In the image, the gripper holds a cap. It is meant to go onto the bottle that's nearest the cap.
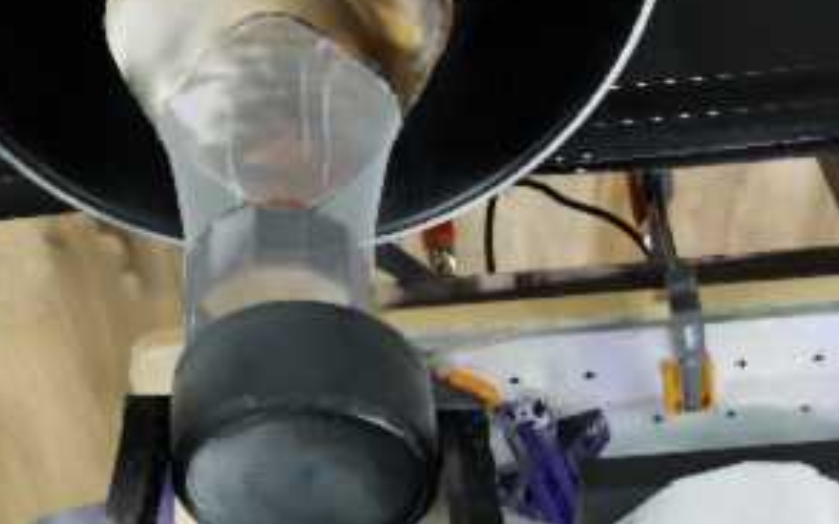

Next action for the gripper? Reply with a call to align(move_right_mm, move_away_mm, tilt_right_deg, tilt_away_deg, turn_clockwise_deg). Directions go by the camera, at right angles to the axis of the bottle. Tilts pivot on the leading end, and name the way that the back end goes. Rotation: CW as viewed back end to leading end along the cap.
align(-3.9, 20.1, 0, -1, 0)
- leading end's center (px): (302, 388)
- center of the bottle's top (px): (277, 334)
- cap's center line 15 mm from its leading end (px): (304, 465)
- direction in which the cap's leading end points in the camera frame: [-0.01, -0.76, 0.64]
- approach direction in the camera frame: [-0.01, -0.76, 0.65]
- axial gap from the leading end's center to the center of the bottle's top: 32.2 mm
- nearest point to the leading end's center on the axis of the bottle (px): (279, 472)
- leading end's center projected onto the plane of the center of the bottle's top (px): (298, 249)
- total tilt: 1°
